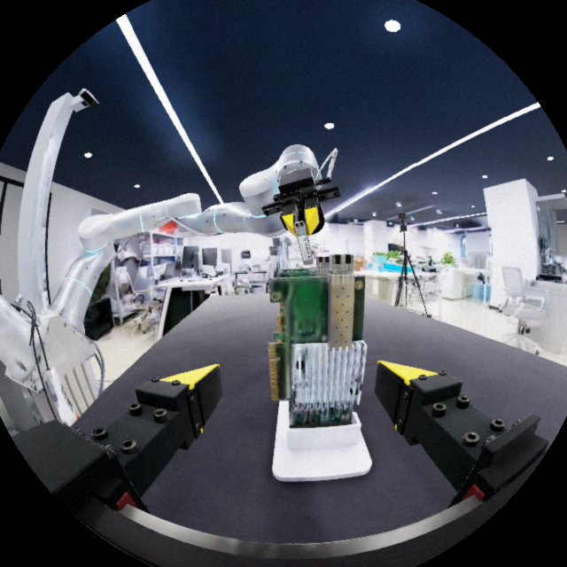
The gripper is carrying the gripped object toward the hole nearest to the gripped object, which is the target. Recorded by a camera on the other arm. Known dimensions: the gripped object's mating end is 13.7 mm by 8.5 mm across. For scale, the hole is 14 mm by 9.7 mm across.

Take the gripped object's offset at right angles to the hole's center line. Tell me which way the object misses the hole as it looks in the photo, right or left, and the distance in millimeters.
Left, 7.6 millimeters

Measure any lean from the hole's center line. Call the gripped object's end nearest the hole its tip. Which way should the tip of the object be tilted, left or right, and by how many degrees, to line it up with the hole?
Left, 11 degrees
